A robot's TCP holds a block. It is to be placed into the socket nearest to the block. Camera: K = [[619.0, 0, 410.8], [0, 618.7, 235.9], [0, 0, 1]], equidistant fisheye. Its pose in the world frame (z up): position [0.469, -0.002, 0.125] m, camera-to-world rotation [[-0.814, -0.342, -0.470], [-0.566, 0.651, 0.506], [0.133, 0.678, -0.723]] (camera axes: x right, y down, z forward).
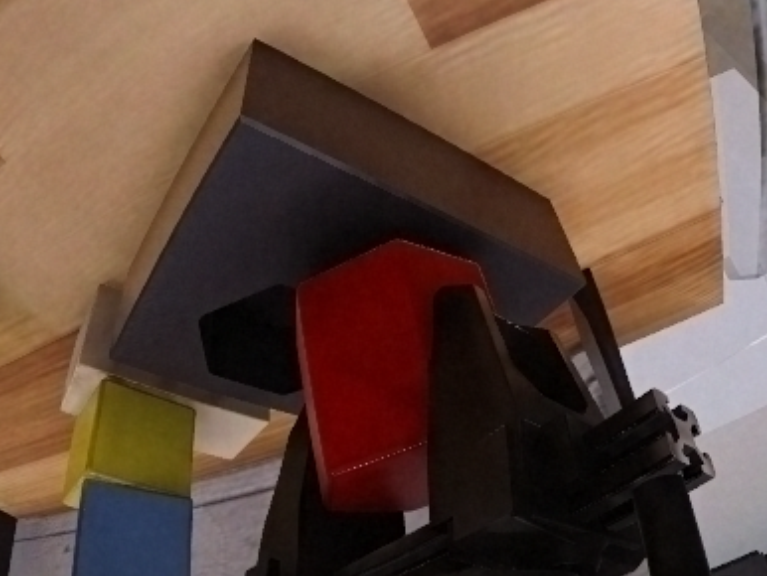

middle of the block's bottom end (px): (384, 303)
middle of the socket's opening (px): (282, 346)
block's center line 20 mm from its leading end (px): (407, 385)
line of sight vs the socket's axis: 53°
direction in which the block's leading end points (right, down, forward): [-0.24, -0.74, 0.63]
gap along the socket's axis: 6.9 mm
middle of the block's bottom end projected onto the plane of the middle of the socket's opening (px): (381, 280)
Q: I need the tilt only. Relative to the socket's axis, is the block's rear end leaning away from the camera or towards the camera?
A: away
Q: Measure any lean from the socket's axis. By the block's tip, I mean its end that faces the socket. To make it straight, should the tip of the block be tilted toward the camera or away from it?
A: The tip should be tilted 6° away from the camera.
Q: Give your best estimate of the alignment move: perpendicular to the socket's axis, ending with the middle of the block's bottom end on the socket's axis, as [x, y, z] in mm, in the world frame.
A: [9.0, 31.1, 0.0]
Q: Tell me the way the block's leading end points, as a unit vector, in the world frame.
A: [0.15, -0.02, -0.99]
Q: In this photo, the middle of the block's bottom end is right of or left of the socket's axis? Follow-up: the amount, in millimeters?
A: 23.8 mm right
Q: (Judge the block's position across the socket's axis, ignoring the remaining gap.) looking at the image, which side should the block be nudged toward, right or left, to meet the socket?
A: left
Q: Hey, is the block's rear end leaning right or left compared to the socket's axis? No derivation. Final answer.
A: right
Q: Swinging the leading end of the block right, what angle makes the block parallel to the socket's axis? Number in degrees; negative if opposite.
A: 7
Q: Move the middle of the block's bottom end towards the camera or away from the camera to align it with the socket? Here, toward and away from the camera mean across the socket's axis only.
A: away
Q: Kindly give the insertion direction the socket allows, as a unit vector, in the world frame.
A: [0.00, 0.00, -1.00]
